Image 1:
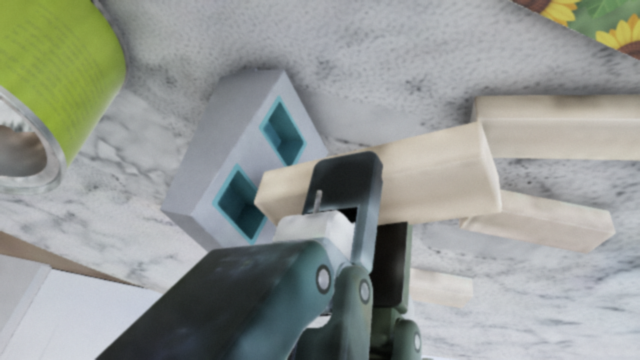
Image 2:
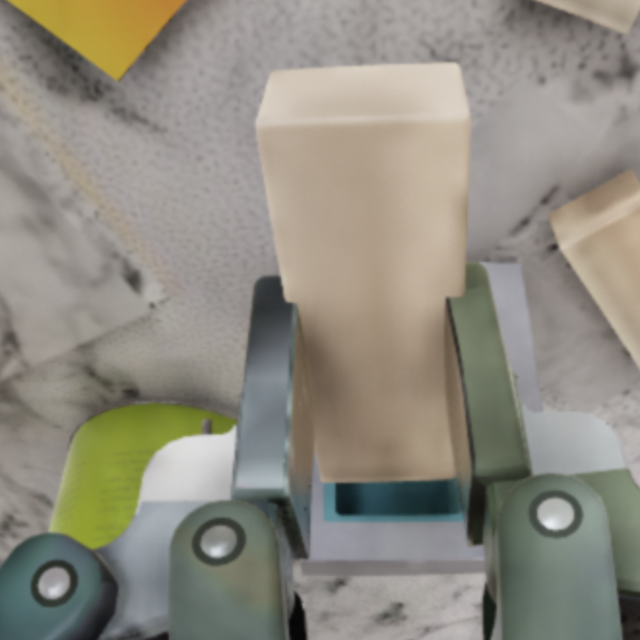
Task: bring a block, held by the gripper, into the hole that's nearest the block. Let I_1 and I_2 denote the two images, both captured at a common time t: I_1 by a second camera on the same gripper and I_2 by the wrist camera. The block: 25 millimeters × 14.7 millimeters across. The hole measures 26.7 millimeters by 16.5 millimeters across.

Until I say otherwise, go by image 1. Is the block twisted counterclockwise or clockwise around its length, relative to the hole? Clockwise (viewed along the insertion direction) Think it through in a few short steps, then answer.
Across its leading end, its midline runs from [271, 223] to [281, 191]
Matched to the hole, that would run from [272, 224] to [281, 191]
So it's rolled about 2° clockwise
Answer: Clockwise
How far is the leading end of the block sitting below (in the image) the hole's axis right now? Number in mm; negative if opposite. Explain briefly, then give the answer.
Leading end at [276, 207], hole at [244, 206]
Gap along the axis ≈ 18.4 mm
Pushed straight in, it lands at [239, 201]
Its miss has a component of 3.9 px up in the image
Scale that way ≈ 2.53 px/mm
Offset = 3.9 / 2.53 = 1.5 mm
Answer: -1.5
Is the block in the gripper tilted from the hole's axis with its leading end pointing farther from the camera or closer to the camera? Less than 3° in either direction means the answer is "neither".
neither
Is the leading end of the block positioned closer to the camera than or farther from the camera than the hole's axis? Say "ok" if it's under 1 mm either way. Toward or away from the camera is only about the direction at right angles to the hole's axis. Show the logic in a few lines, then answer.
Image 1: leading end at [276, 207], hole at [244, 206]
Image 2: leading end at [387, 451], hole at [397, 478]
Let g be the gap along the axis, d the offset away from image 1's camera, and s the offset downward in image 1
s ≈ -1.5 mm
In image 1 it looks 11.5 mm out along the axis: 0.76 g + 0.65 d = 11.5
In image 2 it looks -3.6 mm across the axis (right is positive): 0.66 d + 0.75 s = -3.6
Solving: g = 18.3 mm, d = -3.8 mm
Answer: Closer
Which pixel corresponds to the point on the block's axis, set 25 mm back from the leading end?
[336, 196]
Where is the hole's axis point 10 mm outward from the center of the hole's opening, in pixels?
[264, 209]
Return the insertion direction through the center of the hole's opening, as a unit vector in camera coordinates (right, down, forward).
[-0.85, -0.10, 0.52]
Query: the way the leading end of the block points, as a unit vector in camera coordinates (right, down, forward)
[-0.87, 0.18, 0.47]
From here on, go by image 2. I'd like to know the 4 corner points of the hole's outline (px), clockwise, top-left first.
[335, 442], [456, 443], [461, 514], [335, 515]
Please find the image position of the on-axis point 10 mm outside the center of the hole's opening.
[403, 463]
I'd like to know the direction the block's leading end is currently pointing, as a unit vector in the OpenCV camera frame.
[0.03, 0.74, 0.67]
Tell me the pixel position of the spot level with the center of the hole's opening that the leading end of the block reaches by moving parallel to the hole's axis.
[379, 480]
